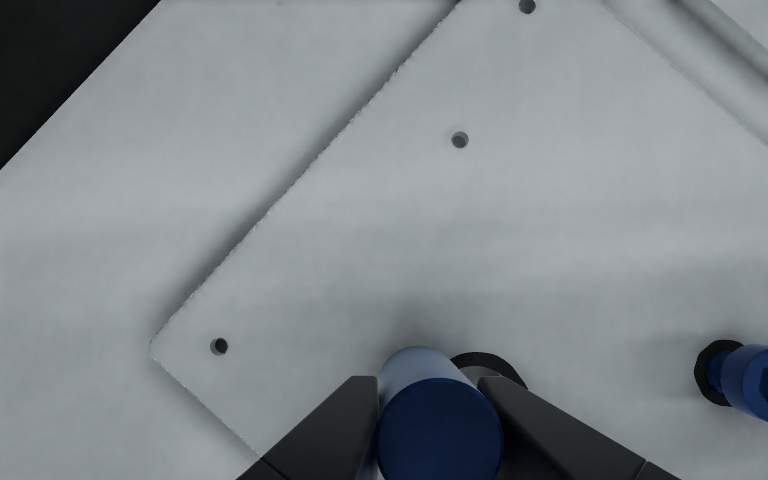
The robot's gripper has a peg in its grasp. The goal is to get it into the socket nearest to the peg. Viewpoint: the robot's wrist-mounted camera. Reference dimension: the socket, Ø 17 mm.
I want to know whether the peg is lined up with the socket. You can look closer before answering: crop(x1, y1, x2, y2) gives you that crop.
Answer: crop(230, 150, 560, 480)
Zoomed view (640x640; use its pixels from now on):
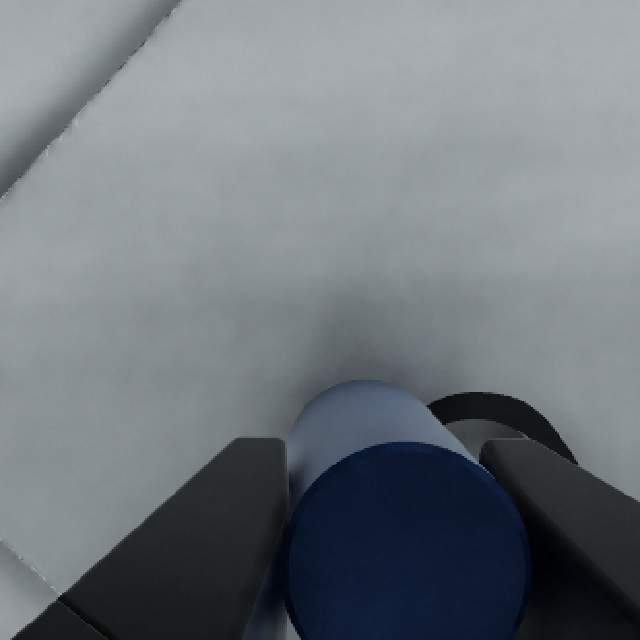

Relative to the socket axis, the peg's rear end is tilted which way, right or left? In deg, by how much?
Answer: 1 degree left

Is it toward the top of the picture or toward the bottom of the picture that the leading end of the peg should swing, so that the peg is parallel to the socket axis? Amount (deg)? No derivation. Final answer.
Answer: 0 degrees

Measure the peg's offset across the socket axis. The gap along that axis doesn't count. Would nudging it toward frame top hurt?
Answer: Yes

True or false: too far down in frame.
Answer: False
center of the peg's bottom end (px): [365, 460]
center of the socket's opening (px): [475, 506]
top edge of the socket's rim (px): [474, 418]
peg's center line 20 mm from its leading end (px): [377, 492]
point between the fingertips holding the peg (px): [362, 503]
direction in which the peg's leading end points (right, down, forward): [0.00, 0.07, 1.00]
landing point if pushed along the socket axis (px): [365, 460]
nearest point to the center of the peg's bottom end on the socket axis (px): [475, 506]
